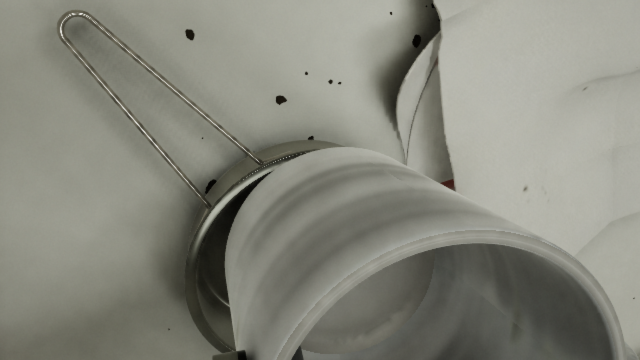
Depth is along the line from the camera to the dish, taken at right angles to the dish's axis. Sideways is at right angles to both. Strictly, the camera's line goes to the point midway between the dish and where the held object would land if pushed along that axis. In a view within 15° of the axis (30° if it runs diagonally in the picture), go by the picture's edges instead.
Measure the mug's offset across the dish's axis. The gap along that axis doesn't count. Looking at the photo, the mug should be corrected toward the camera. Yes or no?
No
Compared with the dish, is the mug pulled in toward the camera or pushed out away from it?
Pulled in
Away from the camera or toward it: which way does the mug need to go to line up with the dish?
away
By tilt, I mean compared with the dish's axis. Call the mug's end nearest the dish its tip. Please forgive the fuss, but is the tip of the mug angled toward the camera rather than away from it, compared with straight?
No
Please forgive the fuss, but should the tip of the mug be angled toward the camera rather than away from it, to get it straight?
Yes
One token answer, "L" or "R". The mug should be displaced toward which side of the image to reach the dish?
L
